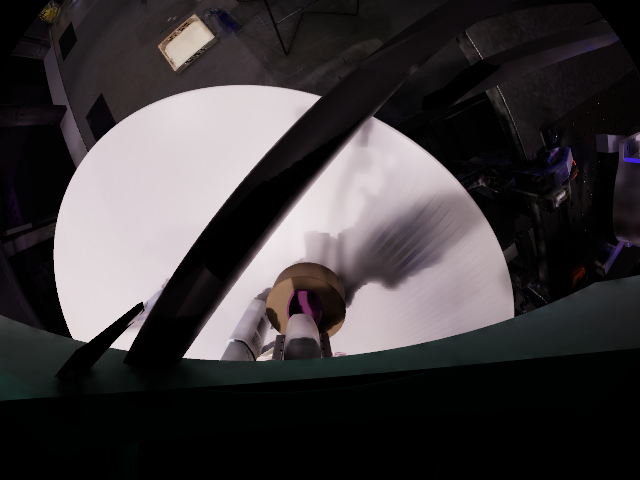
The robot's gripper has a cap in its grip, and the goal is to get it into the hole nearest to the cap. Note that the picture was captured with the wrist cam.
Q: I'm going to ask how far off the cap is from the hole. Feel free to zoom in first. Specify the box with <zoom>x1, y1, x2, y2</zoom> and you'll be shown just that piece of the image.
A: <zoom>240, 260, 360, 380</zoom>
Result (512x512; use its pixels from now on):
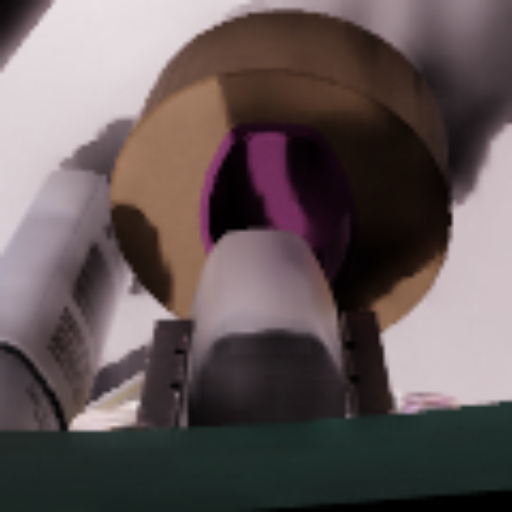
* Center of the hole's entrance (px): x=277, y=225
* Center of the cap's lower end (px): x=263, y=331
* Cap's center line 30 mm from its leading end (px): x=268, y=402
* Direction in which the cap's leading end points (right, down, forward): [-0.10, -0.06, 0.99]
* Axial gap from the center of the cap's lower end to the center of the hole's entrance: 26.2 mm
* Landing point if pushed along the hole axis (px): x=276, y=260
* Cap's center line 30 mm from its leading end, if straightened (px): x=244, y=431
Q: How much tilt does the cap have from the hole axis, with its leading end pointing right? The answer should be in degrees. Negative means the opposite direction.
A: -6
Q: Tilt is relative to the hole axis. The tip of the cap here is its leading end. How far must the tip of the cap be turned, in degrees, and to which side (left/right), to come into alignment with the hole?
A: 6 degrees, right
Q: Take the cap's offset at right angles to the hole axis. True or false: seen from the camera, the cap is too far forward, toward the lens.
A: False
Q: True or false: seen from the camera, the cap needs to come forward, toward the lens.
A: True
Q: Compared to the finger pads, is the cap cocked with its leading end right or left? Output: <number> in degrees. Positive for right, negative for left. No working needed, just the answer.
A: -2
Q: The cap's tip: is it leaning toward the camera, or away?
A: away
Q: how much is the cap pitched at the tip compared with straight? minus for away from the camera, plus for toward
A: -15°
